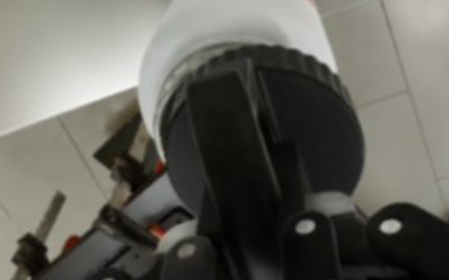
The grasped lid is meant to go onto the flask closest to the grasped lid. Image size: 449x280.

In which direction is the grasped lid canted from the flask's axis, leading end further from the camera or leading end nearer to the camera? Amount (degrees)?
0 degrees
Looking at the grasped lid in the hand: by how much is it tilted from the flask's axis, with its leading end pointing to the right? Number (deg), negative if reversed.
2
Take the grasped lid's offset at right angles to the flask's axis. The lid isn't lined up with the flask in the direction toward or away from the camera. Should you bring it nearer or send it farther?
Farther
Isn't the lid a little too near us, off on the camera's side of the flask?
Yes
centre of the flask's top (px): x=234, y=135
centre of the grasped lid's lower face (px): x=263, y=127
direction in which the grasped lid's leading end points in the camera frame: [0.05, -0.38, 0.92]
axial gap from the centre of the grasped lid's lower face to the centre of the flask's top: 2 mm
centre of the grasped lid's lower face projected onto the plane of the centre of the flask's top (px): x=263, y=125
